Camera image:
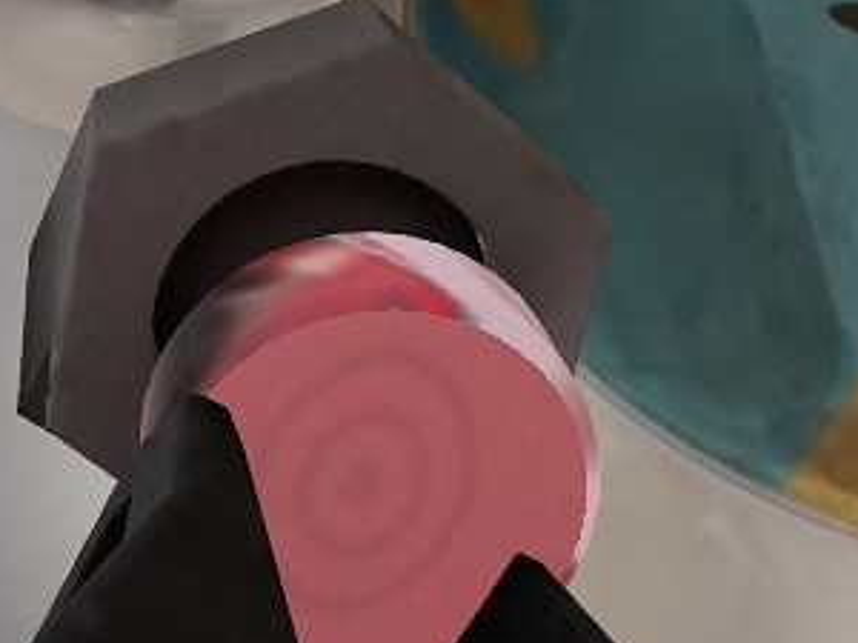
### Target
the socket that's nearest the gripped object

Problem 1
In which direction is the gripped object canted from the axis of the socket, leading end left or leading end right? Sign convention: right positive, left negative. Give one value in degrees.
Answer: 0

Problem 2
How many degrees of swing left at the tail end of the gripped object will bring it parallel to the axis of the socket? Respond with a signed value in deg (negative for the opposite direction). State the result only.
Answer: 0

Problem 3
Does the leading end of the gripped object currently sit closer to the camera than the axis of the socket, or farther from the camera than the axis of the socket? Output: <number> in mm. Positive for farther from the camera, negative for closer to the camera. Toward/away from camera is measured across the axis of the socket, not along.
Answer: -6.5

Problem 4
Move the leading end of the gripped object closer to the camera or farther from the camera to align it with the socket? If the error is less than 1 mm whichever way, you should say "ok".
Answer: farther
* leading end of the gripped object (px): (353, 425)
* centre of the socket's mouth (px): (329, 328)
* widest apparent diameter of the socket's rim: 354 px
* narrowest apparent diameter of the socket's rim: 322 px
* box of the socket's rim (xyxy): [151, 160, 502, 486]

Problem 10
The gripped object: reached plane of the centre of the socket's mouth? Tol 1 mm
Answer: no
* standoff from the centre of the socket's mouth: 40.3 mm
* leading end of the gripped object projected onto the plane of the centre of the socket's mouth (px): (311, 287)
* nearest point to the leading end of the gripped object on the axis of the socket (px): (373, 472)
